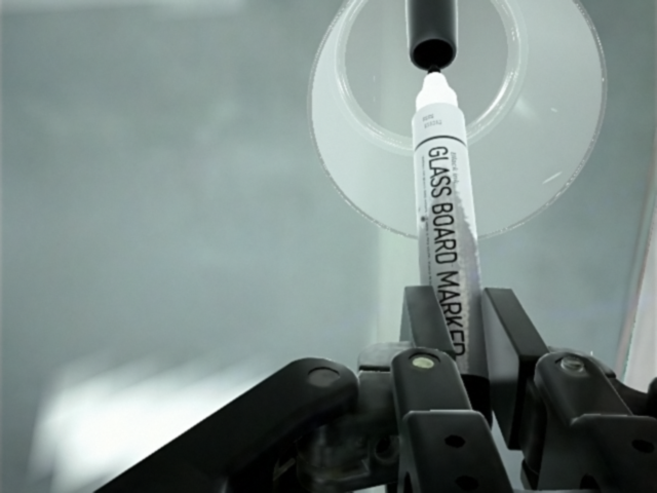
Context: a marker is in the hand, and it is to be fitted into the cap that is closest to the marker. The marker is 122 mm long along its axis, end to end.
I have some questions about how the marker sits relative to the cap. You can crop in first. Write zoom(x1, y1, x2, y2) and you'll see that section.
zoom(330, 0, 510, 180)
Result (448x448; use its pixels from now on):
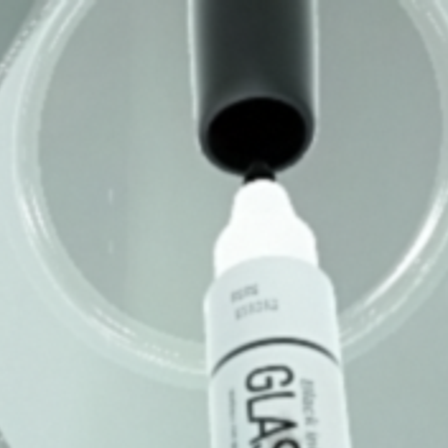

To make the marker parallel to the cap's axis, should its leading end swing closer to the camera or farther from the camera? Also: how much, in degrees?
2° closer

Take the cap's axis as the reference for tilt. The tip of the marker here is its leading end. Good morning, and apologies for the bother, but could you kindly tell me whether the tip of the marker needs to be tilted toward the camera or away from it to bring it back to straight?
Toward

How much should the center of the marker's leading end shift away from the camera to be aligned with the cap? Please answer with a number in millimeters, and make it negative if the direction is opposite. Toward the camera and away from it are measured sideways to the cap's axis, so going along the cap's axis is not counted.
4

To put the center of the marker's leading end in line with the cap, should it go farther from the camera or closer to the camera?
Farther

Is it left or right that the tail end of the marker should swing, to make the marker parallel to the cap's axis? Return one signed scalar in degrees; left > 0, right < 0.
2

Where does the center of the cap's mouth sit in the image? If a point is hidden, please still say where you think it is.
(256, 135)

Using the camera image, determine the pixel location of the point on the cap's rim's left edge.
(206, 139)

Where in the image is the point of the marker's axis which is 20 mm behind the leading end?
(266, 276)

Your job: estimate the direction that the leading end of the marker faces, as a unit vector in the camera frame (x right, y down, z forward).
[0.03, -0.84, 0.55]

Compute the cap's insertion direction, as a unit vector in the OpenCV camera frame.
[0.05, -0.86, 0.51]

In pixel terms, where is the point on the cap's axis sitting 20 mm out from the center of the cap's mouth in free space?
(260, 247)

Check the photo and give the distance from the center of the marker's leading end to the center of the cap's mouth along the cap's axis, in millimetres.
9

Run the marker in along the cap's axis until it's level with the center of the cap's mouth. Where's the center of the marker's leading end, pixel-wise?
(256, 112)

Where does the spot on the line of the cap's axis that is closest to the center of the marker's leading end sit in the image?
(258, 186)
